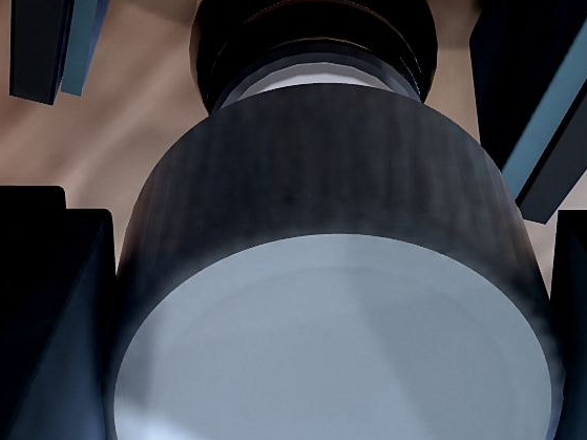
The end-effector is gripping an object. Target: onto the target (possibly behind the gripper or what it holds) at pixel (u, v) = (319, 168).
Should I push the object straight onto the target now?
Yes. It's lined up and straight, so guide it straight on.
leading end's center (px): [324, 263]
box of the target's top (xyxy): [216, 73, 422, 254]
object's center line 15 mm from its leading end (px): [332, 408]
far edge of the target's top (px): [323, 254]

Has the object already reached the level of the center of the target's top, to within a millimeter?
no
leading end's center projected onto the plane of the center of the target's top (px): [318, 150]
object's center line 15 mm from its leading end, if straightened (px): [332, 411]
